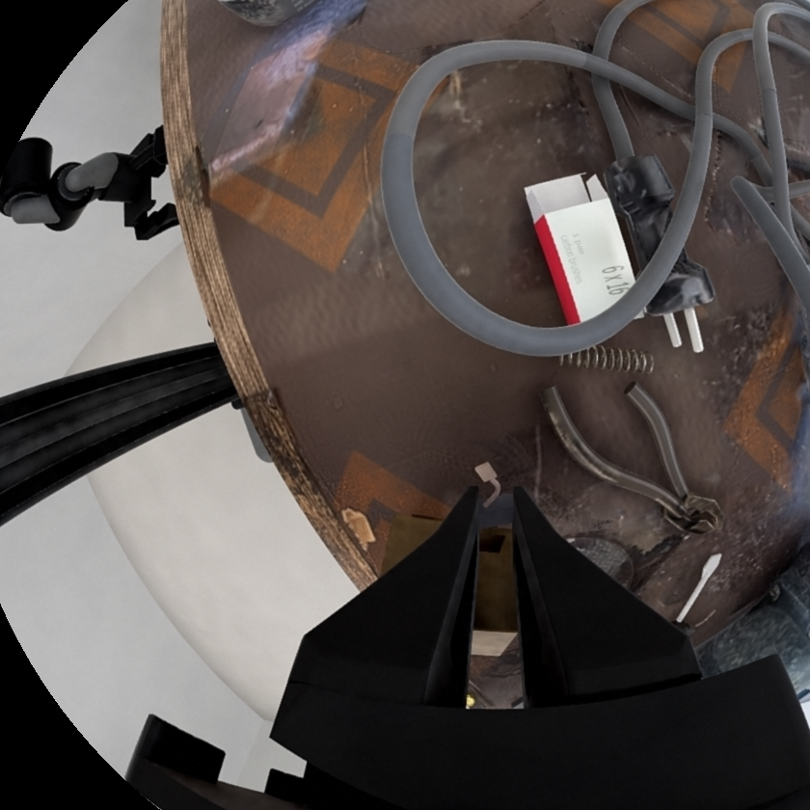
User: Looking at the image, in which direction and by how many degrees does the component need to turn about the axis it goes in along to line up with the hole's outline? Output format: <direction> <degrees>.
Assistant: clockwise 14
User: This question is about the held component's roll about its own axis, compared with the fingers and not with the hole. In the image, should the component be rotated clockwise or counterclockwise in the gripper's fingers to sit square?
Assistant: clockwise
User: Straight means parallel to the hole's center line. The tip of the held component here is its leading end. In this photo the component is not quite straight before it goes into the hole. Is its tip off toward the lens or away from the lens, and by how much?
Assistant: Away from the lens, 5°
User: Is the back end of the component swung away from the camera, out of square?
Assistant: No
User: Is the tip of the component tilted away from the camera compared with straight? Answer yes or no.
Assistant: yes
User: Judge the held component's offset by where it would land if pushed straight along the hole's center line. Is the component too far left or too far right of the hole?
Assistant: right
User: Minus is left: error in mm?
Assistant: 1.8 mm
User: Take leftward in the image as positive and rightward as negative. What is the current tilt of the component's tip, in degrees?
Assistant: -9°
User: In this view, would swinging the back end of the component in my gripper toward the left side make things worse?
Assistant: Yes
